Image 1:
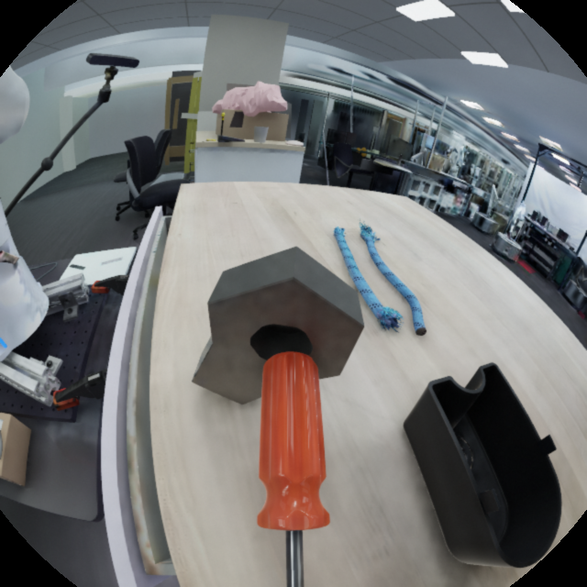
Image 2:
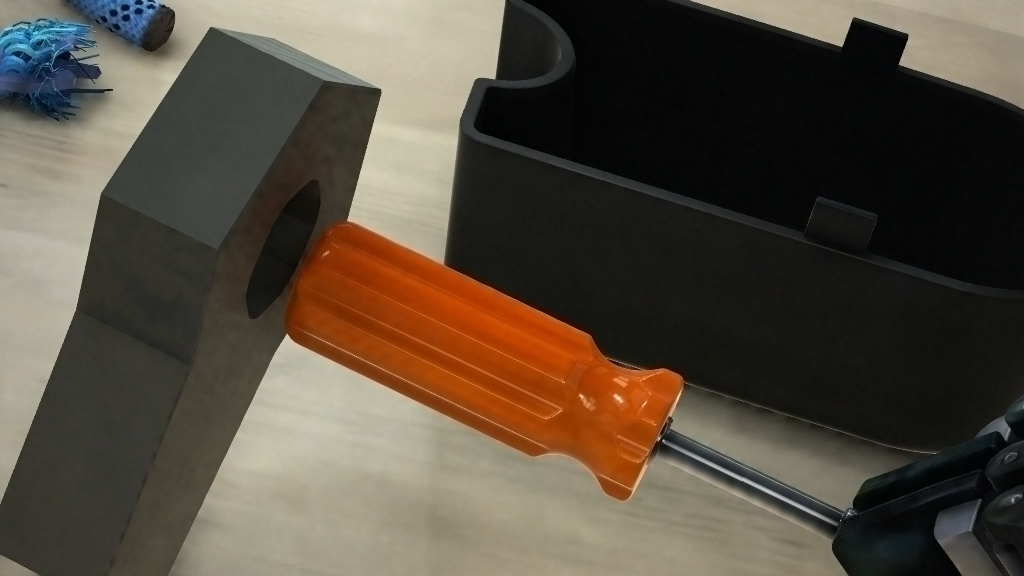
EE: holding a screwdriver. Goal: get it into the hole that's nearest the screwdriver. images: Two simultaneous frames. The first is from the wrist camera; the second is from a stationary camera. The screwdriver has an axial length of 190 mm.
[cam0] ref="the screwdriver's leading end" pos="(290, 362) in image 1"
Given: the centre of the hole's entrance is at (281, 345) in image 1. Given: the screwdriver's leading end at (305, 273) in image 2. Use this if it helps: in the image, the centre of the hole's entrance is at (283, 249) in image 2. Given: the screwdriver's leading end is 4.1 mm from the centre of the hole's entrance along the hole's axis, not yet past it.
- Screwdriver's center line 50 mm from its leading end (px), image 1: (292, 453)
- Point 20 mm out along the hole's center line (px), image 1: (277, 377)
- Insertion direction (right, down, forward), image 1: [0.06, -0.62, 0.78]
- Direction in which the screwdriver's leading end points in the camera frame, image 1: [-0.02, -0.68, 0.73]
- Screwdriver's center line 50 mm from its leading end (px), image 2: (510, 371)
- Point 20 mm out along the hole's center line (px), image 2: (364, 288)
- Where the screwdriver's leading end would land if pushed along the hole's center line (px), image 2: (289, 265)
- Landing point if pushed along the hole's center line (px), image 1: (290, 356)

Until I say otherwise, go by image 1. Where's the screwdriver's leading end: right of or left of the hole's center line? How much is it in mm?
Right, 6 mm

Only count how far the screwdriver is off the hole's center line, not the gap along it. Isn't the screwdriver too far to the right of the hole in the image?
Yes

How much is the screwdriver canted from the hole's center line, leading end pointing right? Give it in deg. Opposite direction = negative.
-5.0

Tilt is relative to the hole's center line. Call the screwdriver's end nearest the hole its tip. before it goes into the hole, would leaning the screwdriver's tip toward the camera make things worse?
yes

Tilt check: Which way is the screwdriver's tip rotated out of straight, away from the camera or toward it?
The tip is rotated 4.0° toward the camera.

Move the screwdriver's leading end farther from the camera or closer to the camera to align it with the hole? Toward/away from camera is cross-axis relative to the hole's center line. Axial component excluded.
Closer

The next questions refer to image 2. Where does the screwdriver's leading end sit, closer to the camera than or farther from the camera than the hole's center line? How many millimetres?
Farther, 10 mm

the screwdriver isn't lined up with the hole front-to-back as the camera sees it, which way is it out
back, away from the camera
